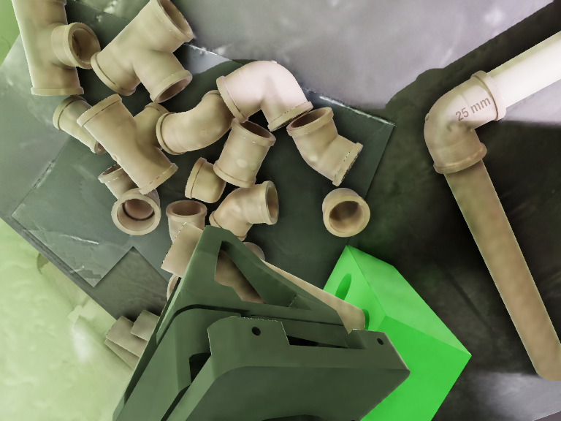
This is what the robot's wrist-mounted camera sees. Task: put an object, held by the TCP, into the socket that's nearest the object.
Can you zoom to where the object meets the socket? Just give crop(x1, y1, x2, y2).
crop(170, 171, 420, 421)
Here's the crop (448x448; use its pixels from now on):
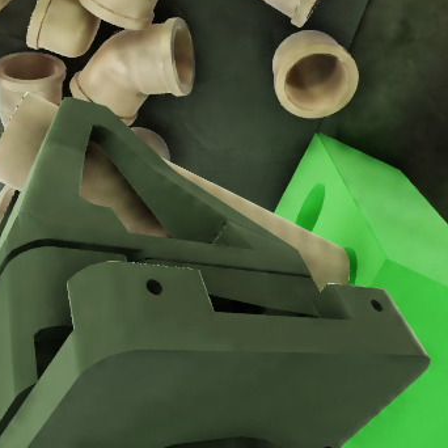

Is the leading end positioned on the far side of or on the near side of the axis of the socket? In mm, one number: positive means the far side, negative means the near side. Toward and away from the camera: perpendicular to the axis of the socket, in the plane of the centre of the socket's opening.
2

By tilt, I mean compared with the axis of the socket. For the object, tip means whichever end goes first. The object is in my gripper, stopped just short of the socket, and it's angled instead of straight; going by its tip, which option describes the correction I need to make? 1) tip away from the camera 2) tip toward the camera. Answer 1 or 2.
2

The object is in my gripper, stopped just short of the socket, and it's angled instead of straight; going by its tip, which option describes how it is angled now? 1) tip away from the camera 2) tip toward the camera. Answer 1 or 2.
1

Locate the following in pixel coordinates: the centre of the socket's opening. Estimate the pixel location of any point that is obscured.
[333, 291]

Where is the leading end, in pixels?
[325, 285]

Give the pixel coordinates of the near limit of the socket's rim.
[350, 299]

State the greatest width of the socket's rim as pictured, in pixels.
97

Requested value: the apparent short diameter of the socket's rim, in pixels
34

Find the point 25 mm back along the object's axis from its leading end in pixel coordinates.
[257, 253]

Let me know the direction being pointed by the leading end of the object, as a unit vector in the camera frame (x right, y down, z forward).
[0.87, 0.46, 0.17]

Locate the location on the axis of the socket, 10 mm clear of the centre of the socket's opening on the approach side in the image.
[304, 278]

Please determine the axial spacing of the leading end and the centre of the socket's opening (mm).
3

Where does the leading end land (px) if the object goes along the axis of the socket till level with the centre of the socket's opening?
[332, 289]

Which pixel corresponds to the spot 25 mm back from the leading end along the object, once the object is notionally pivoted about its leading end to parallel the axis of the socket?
[253, 252]

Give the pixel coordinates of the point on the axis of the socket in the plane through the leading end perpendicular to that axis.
[326, 288]

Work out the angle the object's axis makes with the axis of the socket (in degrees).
9.4
